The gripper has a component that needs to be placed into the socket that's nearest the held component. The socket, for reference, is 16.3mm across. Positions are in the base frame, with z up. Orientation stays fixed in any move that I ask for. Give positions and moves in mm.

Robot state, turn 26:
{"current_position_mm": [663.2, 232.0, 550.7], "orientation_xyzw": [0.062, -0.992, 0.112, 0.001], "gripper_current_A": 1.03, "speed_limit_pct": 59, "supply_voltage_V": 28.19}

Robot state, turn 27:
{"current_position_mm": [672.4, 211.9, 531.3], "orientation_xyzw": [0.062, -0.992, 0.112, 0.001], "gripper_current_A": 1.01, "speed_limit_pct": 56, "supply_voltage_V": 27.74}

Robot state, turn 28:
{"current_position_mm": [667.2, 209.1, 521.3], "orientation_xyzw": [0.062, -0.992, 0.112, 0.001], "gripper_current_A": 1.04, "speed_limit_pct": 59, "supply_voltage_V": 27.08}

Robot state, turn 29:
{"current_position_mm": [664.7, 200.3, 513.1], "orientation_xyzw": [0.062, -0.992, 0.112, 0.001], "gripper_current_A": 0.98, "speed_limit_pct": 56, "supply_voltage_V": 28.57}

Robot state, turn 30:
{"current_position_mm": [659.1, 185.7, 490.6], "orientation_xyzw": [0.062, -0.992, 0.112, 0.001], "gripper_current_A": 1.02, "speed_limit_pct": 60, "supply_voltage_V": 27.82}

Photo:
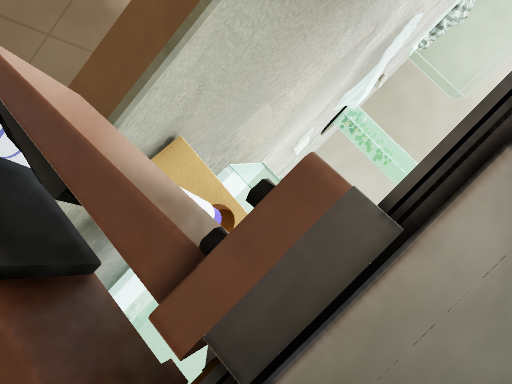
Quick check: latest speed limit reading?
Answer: 60%
